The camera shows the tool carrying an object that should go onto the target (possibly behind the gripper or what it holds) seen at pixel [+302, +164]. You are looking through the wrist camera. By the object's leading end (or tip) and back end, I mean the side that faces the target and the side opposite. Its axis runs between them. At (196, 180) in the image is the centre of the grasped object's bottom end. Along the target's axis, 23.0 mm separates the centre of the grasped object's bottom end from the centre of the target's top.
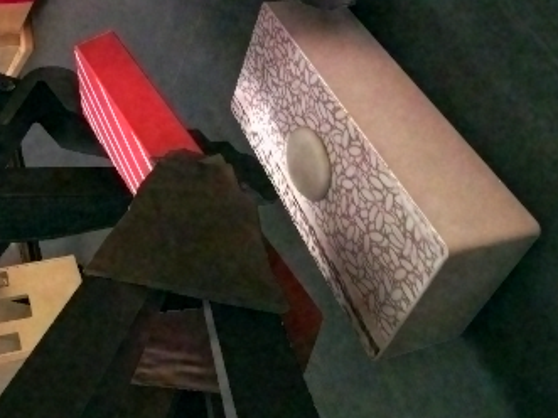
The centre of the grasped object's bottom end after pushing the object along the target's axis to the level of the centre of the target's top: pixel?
(294, 164)
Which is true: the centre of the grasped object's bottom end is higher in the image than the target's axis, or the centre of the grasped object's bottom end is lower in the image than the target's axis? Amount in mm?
0.3 mm higher
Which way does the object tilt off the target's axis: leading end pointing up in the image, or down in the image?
Up
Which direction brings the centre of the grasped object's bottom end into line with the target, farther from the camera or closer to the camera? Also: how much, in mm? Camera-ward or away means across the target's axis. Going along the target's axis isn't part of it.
3.4 mm closer
